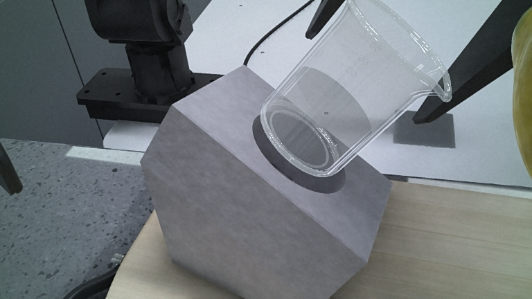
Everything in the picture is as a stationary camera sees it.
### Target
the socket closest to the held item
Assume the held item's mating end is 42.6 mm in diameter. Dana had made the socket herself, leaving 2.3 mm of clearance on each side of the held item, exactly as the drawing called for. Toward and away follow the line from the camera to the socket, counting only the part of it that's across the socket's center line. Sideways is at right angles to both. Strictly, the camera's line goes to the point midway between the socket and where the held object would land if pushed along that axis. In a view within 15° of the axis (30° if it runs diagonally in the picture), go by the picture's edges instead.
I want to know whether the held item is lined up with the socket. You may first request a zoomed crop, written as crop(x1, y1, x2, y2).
crop(200, 10, 450, 260)
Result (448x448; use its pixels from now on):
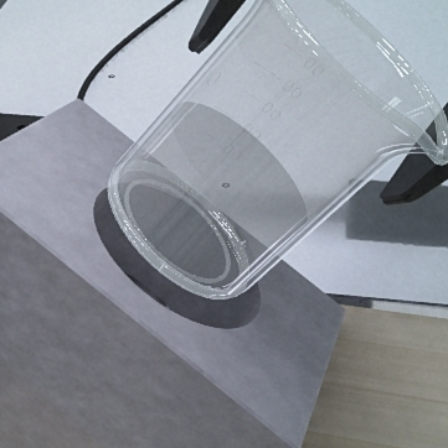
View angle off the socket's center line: 61°
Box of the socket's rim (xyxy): [94, 182, 260, 328]
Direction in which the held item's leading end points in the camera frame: [-0.59, 0.62, 0.52]

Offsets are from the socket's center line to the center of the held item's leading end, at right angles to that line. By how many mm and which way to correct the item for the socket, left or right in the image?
3 mm right

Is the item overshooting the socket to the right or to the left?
left
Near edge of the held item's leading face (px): [147, 266]
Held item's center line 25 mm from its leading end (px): [246, 160]
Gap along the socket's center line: 0.3 cm
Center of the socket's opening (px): [179, 251]

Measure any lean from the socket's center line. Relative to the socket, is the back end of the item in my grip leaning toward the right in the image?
Yes

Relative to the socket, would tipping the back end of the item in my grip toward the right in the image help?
No
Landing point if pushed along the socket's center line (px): [168, 242]
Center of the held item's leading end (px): [175, 232]
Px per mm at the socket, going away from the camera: 2.0
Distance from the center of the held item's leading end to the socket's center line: 0.3 cm
